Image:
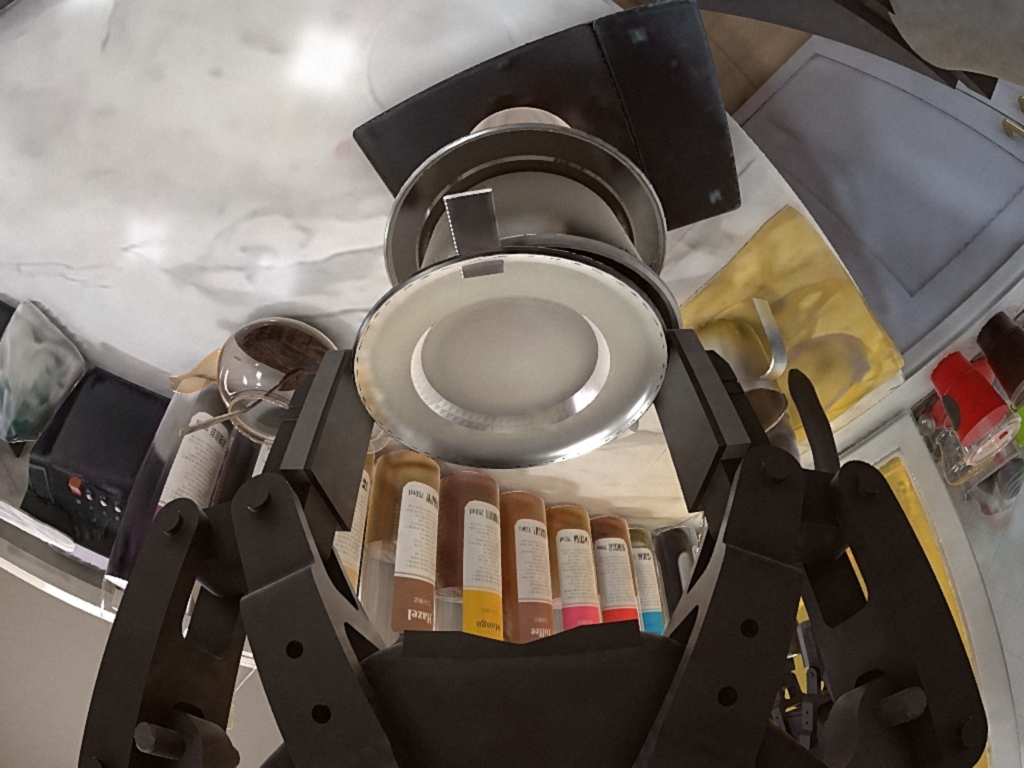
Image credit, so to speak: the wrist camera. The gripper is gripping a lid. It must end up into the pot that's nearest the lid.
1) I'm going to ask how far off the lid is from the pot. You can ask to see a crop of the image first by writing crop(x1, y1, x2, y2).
crop(220, 70, 850, 700)
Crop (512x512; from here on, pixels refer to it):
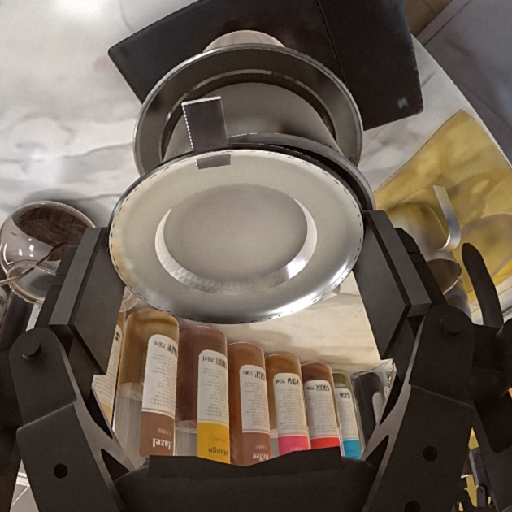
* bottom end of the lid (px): (235, 233)
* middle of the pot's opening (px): (259, 243)
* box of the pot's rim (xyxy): [145, 145, 369, 305]
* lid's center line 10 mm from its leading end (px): (236, 259)
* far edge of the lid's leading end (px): (240, 278)
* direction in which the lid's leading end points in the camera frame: [-0.04, -0.76, 0.65]
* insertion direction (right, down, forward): [-0.04, -0.75, 0.66]
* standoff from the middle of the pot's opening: 1 mm
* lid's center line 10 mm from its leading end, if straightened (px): (236, 259)
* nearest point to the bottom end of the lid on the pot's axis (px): (259, 245)
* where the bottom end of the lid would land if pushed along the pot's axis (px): (235, 231)
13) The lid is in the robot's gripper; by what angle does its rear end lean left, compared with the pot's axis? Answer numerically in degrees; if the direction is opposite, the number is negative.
0
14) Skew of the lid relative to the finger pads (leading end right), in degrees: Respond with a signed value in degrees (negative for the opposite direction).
0
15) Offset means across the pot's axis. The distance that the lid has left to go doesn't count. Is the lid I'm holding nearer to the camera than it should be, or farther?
It's nearer than it should be.
